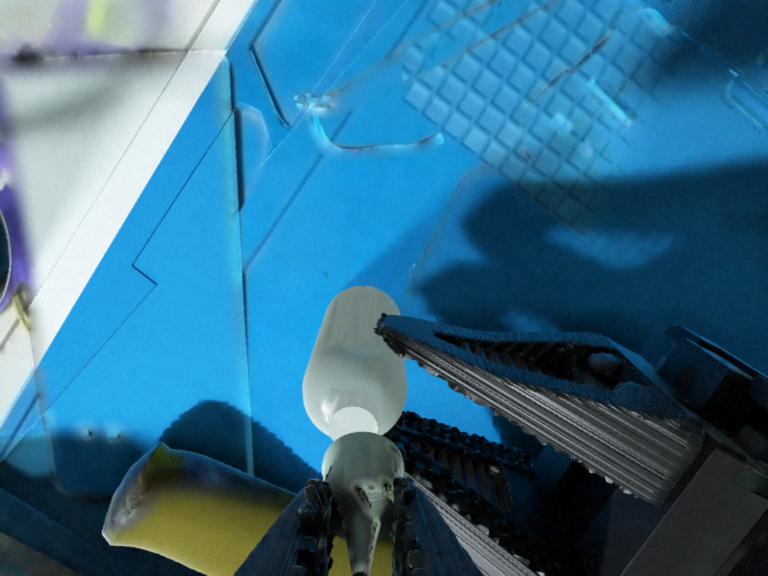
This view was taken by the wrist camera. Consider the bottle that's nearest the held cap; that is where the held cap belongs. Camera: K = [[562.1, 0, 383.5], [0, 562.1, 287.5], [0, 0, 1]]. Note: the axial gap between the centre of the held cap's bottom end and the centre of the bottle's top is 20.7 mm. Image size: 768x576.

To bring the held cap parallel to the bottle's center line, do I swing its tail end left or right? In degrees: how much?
Left, 1°

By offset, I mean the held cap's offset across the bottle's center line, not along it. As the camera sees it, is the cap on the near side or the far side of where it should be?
the near side

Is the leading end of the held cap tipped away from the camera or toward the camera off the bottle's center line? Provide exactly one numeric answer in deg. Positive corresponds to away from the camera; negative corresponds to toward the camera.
-8

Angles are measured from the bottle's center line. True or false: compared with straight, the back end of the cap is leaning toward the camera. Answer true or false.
false

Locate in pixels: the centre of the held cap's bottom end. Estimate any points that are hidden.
(363,464)

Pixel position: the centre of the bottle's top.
(353,428)

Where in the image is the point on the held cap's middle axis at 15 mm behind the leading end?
(361,529)

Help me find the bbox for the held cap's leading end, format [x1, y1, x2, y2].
[322, 431, 403, 496]

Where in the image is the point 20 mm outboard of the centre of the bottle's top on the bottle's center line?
(347,483)

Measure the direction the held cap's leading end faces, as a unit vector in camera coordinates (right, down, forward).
[-0.01, -0.39, 0.92]

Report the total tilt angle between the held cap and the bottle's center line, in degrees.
8°
